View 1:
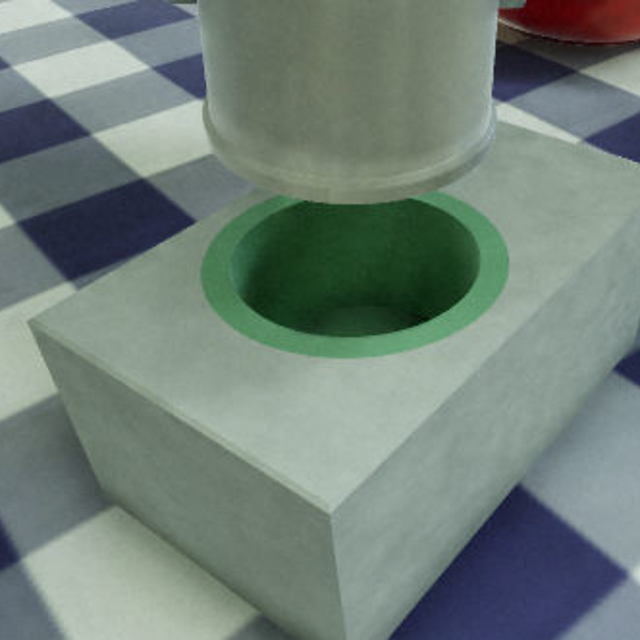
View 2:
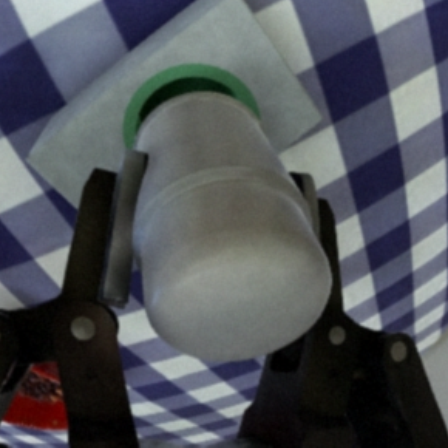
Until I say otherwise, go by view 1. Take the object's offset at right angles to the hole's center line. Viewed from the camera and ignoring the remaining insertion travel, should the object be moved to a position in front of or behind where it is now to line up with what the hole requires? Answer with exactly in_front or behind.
behind

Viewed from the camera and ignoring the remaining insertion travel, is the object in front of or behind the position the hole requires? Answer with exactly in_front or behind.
in_front

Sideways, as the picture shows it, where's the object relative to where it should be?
Too far right

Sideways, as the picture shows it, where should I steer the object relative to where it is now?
Further left

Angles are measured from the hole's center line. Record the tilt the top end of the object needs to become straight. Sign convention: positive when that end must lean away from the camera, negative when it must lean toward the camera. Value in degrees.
5°

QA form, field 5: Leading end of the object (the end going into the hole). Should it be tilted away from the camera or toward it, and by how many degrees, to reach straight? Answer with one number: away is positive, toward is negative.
-5°

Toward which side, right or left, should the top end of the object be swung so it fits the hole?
left

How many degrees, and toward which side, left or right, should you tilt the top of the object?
2 degrees, left

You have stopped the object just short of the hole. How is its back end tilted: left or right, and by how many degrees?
Right, 2°
